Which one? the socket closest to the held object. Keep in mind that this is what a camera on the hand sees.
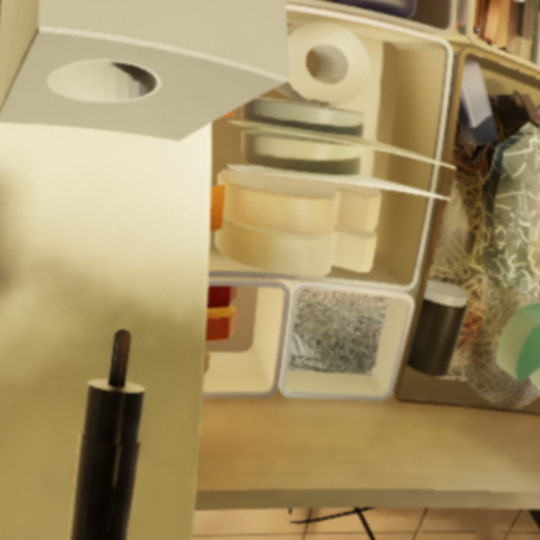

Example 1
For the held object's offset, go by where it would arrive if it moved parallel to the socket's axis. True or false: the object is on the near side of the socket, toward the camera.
True
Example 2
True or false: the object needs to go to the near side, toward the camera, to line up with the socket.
False
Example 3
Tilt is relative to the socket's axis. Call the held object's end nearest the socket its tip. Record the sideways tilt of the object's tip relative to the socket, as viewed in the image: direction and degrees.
Right, 6°
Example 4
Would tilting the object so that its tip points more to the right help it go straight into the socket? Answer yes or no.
no
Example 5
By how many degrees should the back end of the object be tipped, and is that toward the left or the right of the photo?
6°, toward the right.
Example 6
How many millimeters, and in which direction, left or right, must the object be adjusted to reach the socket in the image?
3 mm, left
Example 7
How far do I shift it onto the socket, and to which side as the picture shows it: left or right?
3 mm to the left
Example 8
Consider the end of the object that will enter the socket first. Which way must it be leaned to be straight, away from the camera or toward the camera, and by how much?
Away from the camera, 6°
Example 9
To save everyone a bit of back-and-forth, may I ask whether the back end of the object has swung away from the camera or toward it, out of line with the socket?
Away
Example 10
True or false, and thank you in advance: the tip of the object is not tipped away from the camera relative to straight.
True
